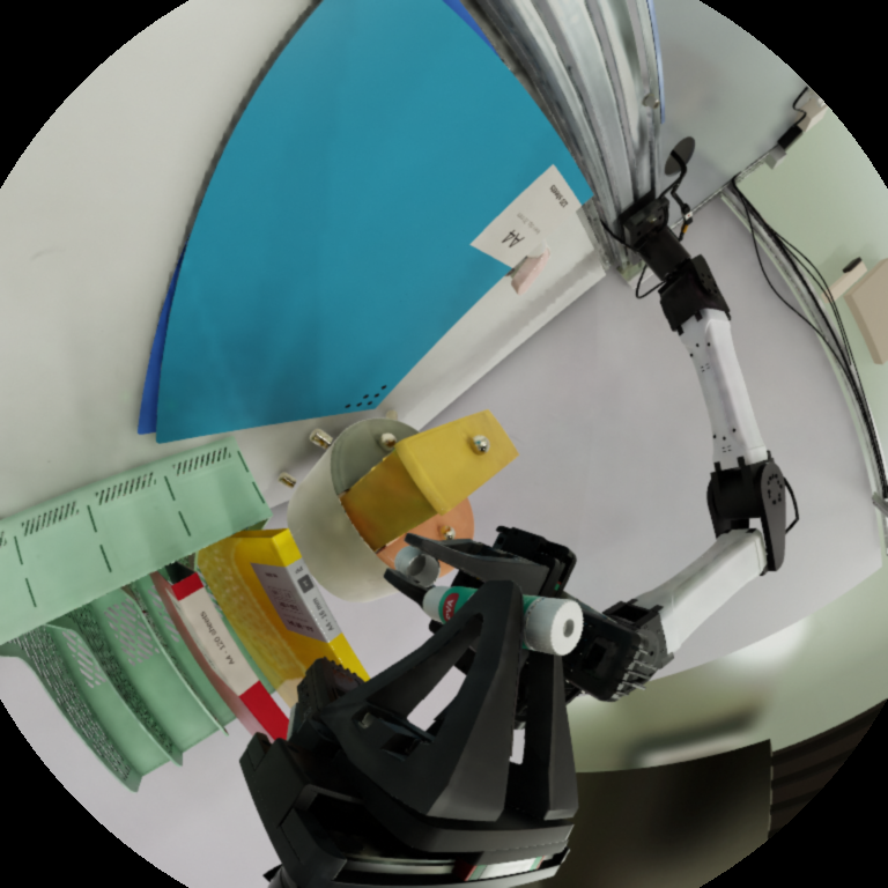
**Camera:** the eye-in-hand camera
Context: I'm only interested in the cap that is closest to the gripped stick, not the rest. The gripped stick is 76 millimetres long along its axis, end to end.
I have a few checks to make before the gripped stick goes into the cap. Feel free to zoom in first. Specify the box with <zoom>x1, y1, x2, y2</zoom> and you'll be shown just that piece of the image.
<zoom>370, 540, 490, 660</zoom>
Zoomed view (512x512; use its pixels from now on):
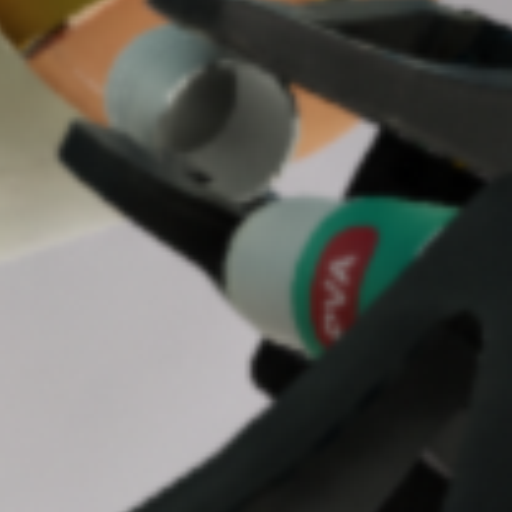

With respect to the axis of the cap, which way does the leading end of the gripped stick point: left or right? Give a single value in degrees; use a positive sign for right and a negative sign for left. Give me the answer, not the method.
-11

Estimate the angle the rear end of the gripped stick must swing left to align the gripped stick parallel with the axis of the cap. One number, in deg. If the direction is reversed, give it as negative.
11

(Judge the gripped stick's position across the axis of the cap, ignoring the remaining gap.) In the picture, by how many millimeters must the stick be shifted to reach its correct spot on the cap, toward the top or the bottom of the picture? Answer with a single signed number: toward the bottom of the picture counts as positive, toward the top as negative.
-10.4 mm

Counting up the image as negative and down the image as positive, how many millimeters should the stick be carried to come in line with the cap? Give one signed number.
-10.4 mm

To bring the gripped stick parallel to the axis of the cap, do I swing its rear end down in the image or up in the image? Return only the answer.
Down

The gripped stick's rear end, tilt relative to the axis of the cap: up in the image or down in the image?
Up

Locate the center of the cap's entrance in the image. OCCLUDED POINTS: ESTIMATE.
[228, 133]

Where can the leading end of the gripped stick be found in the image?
[280, 265]

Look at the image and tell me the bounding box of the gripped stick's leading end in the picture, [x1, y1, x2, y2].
[221, 198, 336, 331]

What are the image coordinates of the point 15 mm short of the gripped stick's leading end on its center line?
[361, 285]

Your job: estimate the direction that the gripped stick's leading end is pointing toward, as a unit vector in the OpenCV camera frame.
[-0.58, 0.22, 0.78]

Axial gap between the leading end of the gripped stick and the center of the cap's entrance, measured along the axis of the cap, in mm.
18.5 mm

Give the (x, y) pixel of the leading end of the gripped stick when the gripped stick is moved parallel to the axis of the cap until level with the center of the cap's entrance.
[218, 213]

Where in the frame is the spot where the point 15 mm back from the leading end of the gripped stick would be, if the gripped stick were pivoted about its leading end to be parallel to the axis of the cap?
[339, 313]

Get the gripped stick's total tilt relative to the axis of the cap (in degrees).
15 deg
